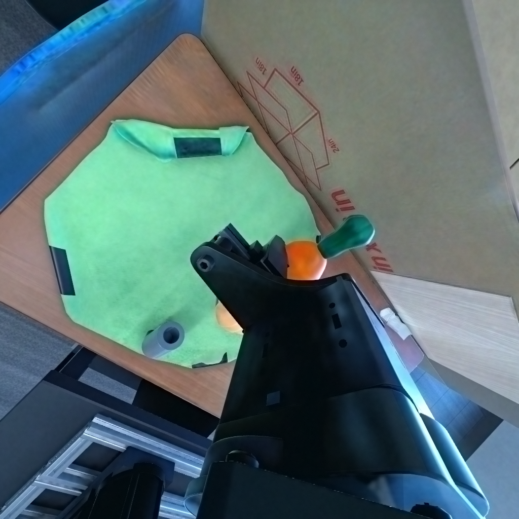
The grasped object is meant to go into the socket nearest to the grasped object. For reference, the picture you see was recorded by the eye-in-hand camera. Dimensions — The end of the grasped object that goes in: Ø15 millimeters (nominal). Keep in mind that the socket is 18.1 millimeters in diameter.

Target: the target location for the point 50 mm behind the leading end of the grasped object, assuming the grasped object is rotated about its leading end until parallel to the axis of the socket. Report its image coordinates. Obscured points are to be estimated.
(266, 279)
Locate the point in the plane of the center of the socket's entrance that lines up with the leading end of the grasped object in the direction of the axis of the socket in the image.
(171, 336)
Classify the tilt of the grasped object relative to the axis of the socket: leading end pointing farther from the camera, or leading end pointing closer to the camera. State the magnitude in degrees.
closer, 0.8 degrees
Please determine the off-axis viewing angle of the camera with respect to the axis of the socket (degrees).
27.3 degrees
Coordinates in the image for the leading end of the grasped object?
(224, 305)
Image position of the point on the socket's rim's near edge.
(164, 339)
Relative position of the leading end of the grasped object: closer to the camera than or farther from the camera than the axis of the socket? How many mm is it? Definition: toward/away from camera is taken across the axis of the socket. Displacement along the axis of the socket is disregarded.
closer, 0.3 mm
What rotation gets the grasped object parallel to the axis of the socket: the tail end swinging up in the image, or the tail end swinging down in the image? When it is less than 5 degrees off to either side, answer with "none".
none
